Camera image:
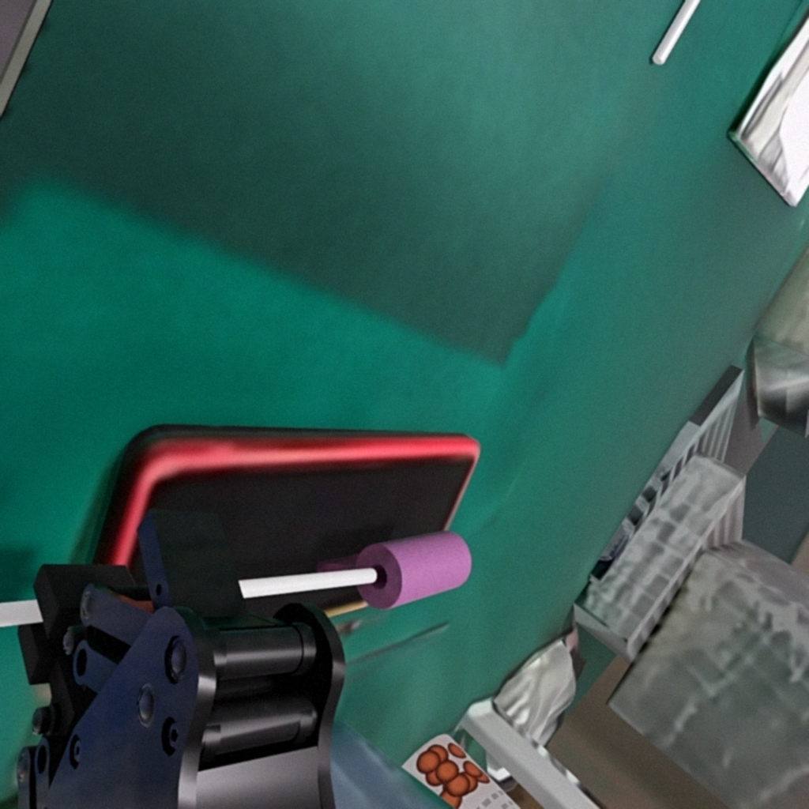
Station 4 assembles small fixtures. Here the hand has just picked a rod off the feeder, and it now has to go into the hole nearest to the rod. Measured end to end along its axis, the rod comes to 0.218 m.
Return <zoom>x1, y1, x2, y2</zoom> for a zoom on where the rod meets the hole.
<zoom>310, 510, 410, 610</zoom>
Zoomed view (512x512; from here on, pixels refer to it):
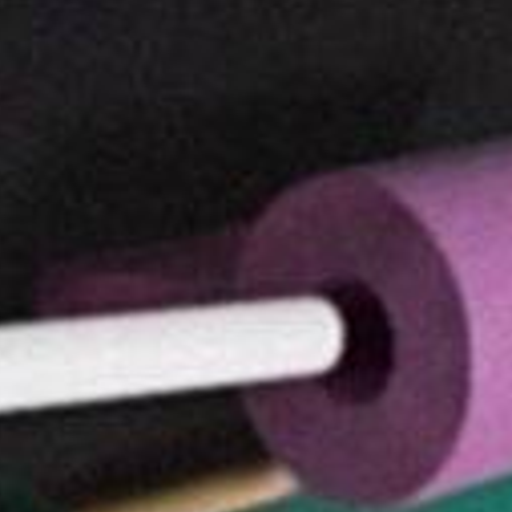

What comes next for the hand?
Swing the rod's tail end 5 degrees down in the image, pivoting on its leading end. Then guide it straight in.
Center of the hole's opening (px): [347, 341]
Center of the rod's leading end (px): [321, 333]
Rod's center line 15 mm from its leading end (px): [164, 350]
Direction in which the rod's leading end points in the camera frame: [0.63, 0.12, 0.77]
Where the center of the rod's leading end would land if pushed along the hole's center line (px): [342, 328]
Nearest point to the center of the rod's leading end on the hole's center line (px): [326, 347]
